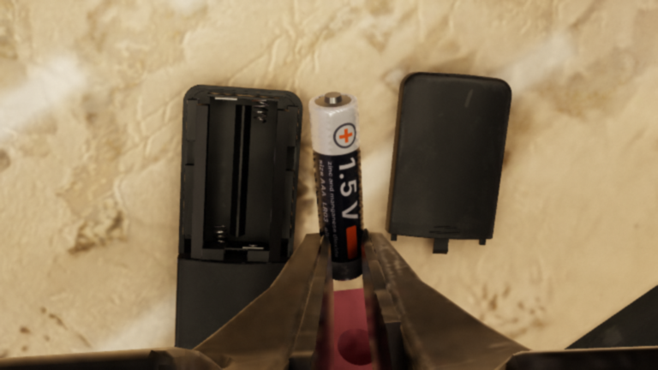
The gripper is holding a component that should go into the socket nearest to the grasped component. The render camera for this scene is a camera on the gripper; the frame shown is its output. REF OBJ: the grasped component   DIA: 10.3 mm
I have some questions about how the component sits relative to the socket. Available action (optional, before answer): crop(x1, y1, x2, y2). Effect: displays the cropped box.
crop(120, 0, 490, 370)
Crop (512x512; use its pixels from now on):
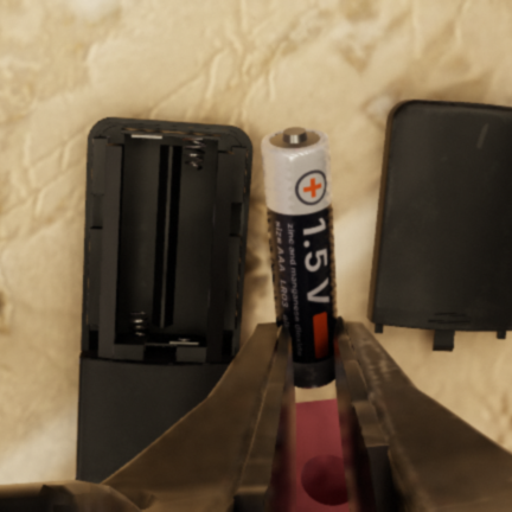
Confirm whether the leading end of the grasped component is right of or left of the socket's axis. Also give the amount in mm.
8.4 mm left
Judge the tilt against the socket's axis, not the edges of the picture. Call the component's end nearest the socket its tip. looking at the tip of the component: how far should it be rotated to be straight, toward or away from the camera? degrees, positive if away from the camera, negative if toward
+11°
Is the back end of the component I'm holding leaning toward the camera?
No.
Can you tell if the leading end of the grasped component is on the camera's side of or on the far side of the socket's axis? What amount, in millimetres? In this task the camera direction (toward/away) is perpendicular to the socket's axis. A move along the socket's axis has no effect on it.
3.6 mm to the far side
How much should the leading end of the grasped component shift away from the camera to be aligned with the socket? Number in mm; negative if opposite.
-3.6
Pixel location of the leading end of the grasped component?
x=310, y=371
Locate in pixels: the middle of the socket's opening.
x=329, y=479
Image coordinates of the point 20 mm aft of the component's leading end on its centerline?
x=303, y=271
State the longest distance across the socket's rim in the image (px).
59
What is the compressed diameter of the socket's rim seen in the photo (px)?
49
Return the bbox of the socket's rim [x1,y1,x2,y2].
[300, 454, 358, 505]
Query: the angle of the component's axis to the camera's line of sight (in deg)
53
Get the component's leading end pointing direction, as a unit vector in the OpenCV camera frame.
[0.06, 0.87, 0.48]
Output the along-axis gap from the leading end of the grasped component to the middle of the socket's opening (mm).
24.1
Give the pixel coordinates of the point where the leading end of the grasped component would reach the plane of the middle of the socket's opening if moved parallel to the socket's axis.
x=290, y=451
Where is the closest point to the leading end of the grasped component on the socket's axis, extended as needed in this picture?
x=353, y=400
